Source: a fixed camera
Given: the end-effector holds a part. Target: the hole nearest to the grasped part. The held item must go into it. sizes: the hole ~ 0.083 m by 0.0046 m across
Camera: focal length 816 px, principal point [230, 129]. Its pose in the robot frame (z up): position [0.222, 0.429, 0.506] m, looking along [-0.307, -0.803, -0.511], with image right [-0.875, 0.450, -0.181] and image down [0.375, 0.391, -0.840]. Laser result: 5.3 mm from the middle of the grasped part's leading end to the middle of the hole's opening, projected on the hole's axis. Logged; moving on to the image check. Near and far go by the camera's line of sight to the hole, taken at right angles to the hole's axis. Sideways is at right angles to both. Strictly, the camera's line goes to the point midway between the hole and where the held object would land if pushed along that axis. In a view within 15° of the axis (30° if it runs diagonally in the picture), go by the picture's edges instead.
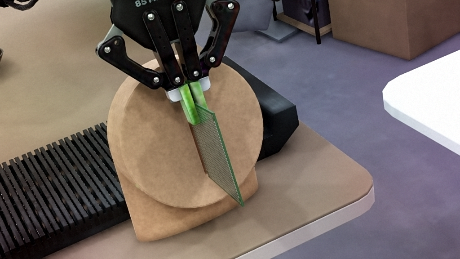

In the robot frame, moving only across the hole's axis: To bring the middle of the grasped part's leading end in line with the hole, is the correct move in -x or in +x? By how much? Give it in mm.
0.6 mm -x
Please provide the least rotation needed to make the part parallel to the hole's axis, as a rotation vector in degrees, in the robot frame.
[-2, -2, 7]
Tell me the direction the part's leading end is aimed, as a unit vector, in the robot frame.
[-0.13, -0.94, -0.32]
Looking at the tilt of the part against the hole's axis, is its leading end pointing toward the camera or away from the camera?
away
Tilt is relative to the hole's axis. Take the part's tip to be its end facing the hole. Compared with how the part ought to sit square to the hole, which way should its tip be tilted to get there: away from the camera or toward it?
Toward it
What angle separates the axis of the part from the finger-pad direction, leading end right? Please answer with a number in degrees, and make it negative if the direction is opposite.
0
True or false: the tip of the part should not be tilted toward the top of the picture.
True
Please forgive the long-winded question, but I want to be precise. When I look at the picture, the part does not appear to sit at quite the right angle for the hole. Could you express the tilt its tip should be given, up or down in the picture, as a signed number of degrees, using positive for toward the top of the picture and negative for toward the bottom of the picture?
-4°
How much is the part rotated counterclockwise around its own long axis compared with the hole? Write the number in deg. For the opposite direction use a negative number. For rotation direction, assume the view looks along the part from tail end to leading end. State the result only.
-1
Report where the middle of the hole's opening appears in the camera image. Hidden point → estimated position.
[194, 133]
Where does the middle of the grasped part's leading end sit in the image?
[196, 137]
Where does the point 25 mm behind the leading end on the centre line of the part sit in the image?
[202, 141]
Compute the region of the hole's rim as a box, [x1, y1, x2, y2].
[178, 90, 209, 174]
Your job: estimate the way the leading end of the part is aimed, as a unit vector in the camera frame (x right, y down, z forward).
[-0.25, -0.14, 0.96]
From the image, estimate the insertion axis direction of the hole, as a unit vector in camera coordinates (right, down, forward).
[-0.38, -0.12, 0.92]
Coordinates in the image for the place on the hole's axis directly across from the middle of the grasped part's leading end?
[196, 134]
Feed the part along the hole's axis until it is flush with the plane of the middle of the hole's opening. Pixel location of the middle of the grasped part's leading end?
[194, 136]
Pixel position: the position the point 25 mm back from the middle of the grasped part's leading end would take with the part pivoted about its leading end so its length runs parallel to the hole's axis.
[205, 140]
